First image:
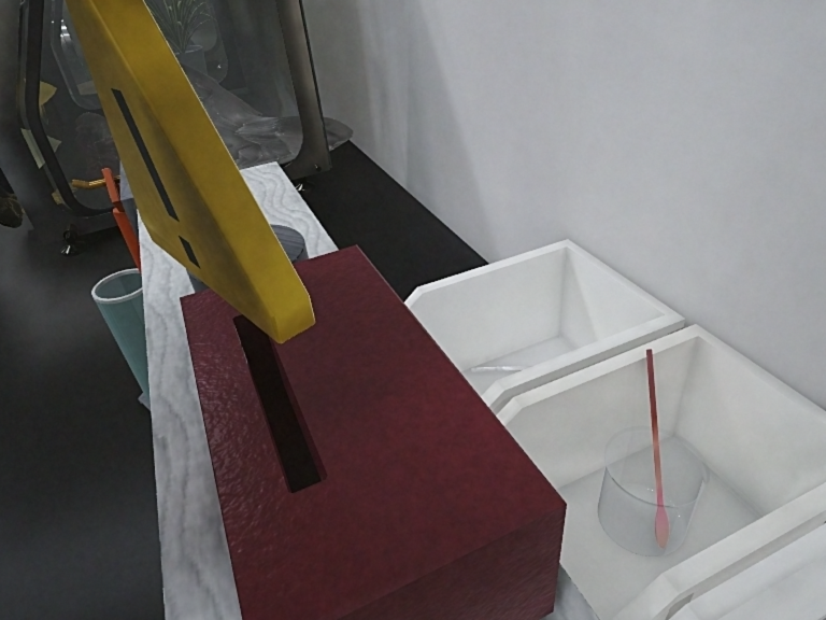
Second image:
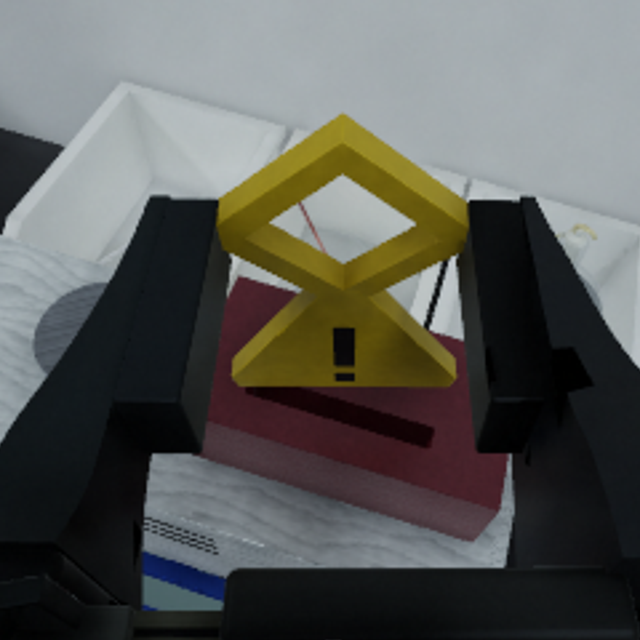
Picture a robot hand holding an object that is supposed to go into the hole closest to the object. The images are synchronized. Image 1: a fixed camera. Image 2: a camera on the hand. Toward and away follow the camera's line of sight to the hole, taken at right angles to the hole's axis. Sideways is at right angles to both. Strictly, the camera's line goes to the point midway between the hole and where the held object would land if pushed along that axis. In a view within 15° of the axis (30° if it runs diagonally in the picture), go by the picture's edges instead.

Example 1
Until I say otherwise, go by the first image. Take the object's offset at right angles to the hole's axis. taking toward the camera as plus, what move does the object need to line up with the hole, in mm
-0.7 mm
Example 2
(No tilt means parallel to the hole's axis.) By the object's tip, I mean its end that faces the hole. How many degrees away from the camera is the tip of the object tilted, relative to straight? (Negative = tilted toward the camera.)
-2.7°
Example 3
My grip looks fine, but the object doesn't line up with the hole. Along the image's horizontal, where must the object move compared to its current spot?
To the right of it.
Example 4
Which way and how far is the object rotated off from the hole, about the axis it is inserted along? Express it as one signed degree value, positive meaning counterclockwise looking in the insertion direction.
+16.4°
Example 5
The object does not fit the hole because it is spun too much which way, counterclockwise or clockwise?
counterclockwise
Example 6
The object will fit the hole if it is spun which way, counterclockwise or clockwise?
clockwise
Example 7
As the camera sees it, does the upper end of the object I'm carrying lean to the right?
No
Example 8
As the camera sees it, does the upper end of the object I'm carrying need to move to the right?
Yes
